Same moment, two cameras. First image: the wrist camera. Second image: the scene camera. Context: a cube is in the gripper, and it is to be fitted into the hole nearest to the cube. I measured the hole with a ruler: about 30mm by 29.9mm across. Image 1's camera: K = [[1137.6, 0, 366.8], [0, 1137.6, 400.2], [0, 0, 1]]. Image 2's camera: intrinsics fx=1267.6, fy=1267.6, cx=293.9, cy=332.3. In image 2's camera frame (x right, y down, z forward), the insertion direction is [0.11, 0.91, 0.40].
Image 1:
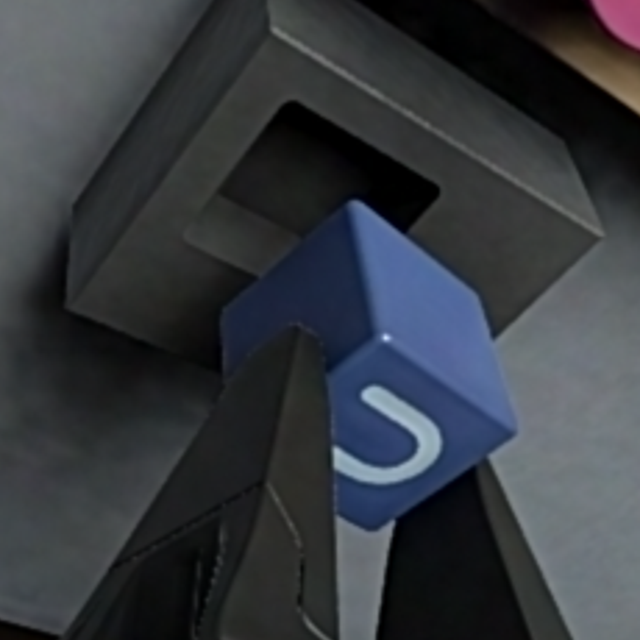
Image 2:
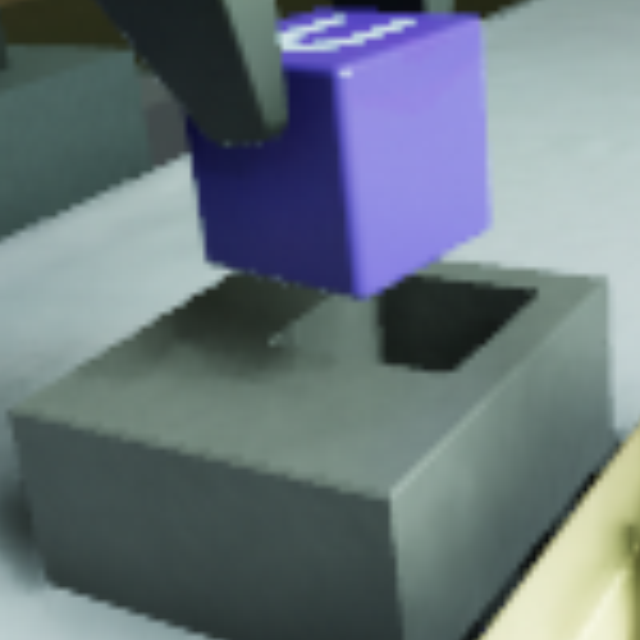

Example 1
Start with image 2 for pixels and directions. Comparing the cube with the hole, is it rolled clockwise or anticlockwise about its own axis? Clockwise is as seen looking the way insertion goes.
clockwise
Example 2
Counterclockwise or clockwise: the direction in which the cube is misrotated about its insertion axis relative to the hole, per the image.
clockwise
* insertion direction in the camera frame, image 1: [-0.13, -0.72, 0.69]
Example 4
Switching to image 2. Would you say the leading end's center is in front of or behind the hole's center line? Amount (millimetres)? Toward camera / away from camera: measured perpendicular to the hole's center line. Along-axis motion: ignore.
5.0 mm in front
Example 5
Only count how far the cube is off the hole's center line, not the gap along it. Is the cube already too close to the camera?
Yes
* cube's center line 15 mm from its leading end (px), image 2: (338, 142)
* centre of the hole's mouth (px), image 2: (405, 316)
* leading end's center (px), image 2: (348, 247)
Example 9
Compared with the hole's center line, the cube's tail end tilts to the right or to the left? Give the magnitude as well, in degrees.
0°
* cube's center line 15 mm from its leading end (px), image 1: (363, 372)
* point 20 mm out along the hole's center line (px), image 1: (326, 297)
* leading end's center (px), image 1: (350, 303)
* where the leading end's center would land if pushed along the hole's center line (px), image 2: (357, 335)
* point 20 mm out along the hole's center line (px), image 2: (394, 185)
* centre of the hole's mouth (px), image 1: (312, 213)
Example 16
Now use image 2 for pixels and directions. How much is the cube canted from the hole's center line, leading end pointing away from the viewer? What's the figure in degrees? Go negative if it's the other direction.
0
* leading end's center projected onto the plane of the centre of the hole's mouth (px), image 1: (340, 249)
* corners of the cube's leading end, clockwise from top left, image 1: (214, 312), (353, 192), (482, 295), (347, 397)
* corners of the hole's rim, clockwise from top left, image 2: (263, 343), (368, 269), (542, 290), (451, 375)
